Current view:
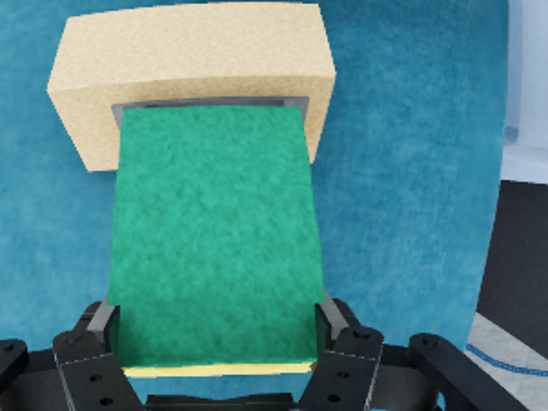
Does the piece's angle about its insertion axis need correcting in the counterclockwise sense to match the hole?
Yes.
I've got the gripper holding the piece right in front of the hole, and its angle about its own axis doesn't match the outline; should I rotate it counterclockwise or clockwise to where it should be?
Rotate it 2.9° counterclockwise.
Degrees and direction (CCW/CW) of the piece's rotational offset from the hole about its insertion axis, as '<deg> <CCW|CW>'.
2.9 CW
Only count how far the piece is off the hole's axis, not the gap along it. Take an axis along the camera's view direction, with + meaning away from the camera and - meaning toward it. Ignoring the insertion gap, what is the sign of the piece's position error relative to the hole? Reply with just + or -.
-
